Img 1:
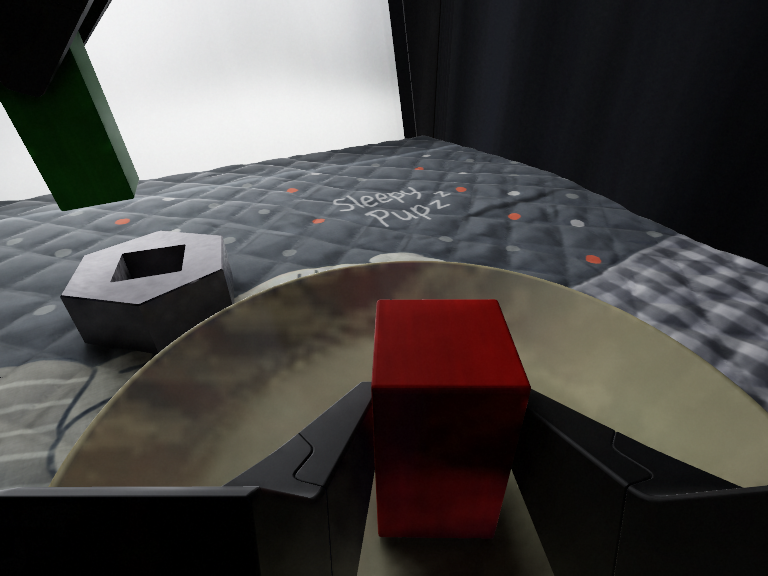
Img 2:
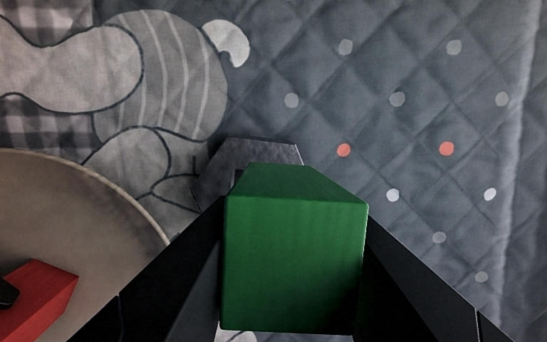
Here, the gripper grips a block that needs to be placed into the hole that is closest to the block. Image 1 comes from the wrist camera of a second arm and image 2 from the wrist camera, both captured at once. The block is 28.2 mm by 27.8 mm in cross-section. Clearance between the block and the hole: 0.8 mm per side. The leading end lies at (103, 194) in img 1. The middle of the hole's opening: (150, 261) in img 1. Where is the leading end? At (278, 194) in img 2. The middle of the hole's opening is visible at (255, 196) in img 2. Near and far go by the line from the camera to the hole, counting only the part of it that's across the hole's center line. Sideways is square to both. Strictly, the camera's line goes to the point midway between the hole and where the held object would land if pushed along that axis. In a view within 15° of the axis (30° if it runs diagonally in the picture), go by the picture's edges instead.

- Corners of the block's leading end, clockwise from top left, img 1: (74, 190), (140, 179), (134, 199), (60, 212)
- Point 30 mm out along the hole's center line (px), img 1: (128, 202)
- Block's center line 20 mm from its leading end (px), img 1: (82, 150)
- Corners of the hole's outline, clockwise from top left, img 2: (232, 168), (283, 174), (276, 223), (227, 217)
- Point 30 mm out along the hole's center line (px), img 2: (253, 214)
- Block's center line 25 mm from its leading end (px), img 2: (281, 209)
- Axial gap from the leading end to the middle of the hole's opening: 31.7 mm
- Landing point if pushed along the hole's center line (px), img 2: (275, 179)
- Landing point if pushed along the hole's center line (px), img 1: (128, 256)
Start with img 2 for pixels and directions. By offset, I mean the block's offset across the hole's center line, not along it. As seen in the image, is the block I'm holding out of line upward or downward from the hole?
upward
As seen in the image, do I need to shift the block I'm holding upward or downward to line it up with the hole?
downward
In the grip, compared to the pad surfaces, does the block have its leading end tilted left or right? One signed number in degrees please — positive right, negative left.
0
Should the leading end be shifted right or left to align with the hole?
Left
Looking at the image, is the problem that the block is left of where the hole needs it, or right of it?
It's right of it.
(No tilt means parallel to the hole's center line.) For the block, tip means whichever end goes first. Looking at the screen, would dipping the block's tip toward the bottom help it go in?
No
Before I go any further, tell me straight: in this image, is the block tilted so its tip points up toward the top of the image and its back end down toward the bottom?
No
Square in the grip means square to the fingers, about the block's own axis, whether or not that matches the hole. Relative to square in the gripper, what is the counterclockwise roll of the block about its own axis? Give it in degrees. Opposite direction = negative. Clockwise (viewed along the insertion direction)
-1
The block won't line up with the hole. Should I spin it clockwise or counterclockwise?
Spin it 3° clockwise.
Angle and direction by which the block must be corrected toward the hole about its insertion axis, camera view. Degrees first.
3° clockwise
